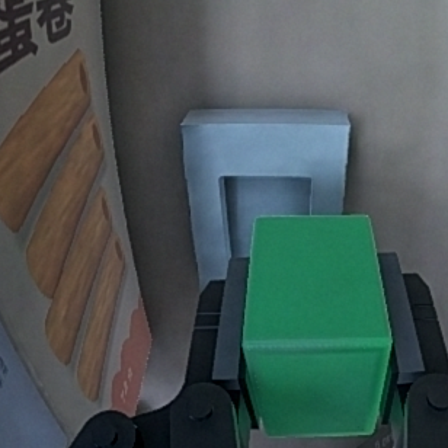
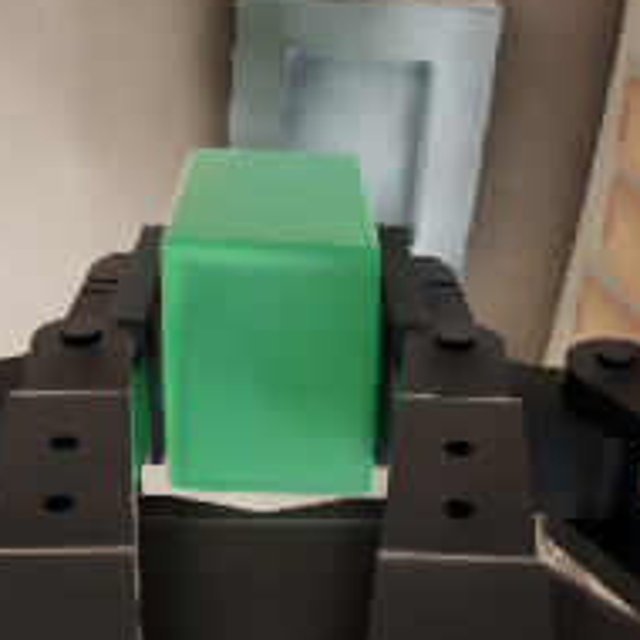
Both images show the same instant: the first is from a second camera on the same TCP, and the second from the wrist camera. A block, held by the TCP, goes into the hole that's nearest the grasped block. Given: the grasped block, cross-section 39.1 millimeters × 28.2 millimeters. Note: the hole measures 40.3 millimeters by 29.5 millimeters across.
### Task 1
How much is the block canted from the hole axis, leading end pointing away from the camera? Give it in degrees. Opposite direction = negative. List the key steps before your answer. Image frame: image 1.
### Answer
If it were straight, the block would be seen about 38° from end-on
It's seen about 44° from end-on
Its rear end leans 44 - 38 = 6° away from the camera, so its leading end points toward the camera
Answer: -6
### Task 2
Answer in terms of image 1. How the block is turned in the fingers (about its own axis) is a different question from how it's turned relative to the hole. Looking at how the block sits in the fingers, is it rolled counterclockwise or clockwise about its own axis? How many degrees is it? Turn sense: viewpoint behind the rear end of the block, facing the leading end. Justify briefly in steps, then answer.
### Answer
Across its leading end, its midline runs from (260, 272) to (364, 269)
Square in the fingers, that would run from (260, 273) to (364, 269)
So it's rolled about 1° clockwise
Answer: clockwise, 1 degree
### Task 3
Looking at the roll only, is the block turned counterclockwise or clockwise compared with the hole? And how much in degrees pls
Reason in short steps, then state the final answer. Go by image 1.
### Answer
Across its leading end, its midline runs from (260, 272) to (364, 269)
Matched to the hole, that would run from (260, 270) to (364, 271)
So it's rolled about 3° counterclockwise
Answer: counterclockwise, 3 degrees
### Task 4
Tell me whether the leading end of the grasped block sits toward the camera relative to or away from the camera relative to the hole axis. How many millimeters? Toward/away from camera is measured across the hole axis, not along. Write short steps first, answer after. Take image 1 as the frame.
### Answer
Image 1: leading end at (312, 271), hole at (266, 230)
Image 2: leading end at (274, 259), hole at (354, 152)
Let g be the gap along the axis, d the offset away from image 1's camera, and s the offset to the right in image 1
s ≈ 14.1 mm
In image 1 it looks 9.9 mm out along the axis: 0.55 g + 0.83 d - 0.07 s = 9.9
In image 2 it looks 15.9 mm out along the axis: 0.39 g - 0.89 d - 0.22 s = 15.9
Solving: g = 31.3 mm, d = -7.6 mm
Answer: toward, 7.6 mm
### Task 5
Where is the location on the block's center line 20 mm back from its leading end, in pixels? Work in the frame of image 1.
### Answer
(314, 328)
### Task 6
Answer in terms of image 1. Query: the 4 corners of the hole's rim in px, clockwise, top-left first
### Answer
(218, 175), (313, 176), (308, 277), (226, 277)
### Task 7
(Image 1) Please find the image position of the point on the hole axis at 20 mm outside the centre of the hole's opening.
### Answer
(262, 266)
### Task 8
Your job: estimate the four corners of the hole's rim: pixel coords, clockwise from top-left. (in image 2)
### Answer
(286, 47), (441, 60), (415, 248), (270, 238)
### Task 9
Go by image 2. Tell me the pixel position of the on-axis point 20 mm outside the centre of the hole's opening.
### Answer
(360, 197)
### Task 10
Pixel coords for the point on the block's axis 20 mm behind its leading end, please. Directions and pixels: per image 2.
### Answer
(273, 313)
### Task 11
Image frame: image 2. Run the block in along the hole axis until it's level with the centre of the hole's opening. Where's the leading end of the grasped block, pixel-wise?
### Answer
(278, 181)
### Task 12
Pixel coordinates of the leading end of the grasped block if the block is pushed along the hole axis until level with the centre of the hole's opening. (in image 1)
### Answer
(309, 211)
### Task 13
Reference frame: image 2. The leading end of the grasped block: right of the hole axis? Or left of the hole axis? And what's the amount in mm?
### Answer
left, 15.0 mm
